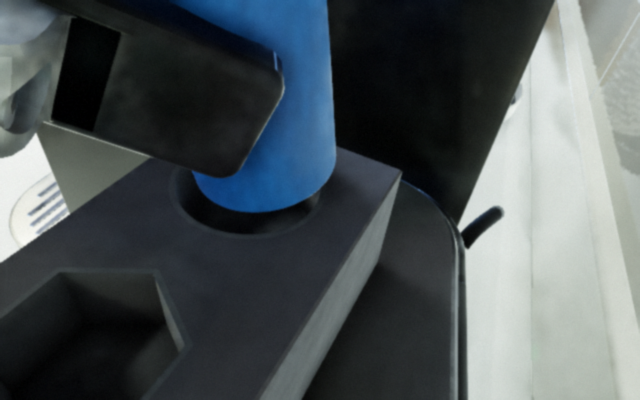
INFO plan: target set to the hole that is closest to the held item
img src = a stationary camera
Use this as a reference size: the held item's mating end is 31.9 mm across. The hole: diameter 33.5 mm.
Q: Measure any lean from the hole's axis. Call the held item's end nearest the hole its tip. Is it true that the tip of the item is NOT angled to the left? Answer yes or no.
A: yes
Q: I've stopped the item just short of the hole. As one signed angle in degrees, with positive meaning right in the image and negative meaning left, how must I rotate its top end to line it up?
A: 10.7°
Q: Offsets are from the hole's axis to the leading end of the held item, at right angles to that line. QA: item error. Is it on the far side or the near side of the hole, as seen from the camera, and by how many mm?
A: Near side, 0.7 mm
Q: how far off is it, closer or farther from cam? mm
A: closer, 0.7 mm
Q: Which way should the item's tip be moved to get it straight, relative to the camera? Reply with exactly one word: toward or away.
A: toward
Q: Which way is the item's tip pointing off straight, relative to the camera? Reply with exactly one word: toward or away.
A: away
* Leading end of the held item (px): [266, 161]
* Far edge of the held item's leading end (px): [264, 120]
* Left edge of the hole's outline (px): [174, 182]
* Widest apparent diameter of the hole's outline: 146 px
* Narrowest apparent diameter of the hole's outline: 94 px
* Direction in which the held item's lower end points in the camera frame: [0.09, 0.69, 0.72]
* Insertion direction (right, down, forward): [-0.09, 0.73, 0.67]
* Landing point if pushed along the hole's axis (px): [265, 183]
